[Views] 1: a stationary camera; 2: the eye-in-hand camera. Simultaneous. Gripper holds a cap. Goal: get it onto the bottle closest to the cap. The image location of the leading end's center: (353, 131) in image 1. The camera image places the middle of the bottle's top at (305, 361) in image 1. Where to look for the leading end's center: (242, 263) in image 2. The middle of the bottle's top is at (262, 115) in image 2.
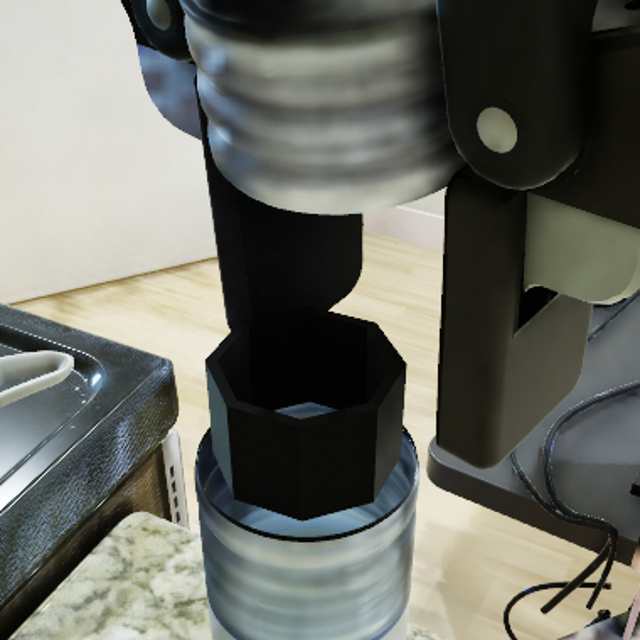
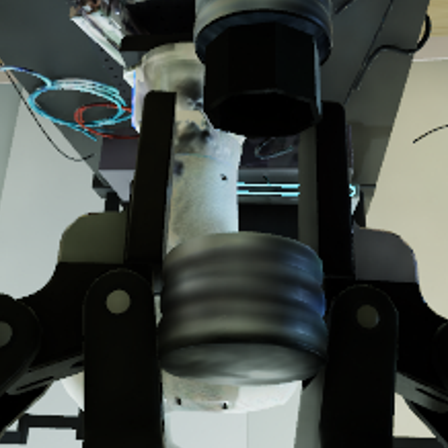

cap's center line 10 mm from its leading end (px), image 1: (344, 40)
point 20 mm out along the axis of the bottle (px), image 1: (303, 213)
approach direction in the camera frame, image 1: [0.02, 0.78, 0.63]
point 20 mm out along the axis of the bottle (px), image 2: (262, 212)
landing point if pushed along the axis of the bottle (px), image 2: (244, 123)
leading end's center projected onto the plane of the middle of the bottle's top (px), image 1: (349, 356)

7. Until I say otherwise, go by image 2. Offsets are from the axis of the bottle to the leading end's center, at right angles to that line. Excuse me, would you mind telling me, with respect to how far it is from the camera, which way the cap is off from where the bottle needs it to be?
Too far from the camera

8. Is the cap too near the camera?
No

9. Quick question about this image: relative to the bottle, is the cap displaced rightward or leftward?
It's displaced leftward.

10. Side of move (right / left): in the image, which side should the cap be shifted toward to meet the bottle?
Right

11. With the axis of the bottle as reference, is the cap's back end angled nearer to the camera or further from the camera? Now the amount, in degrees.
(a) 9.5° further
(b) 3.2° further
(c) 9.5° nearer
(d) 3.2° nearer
c

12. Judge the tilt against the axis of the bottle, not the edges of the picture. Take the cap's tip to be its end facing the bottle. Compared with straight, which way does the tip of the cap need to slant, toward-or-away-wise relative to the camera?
Toward the camera
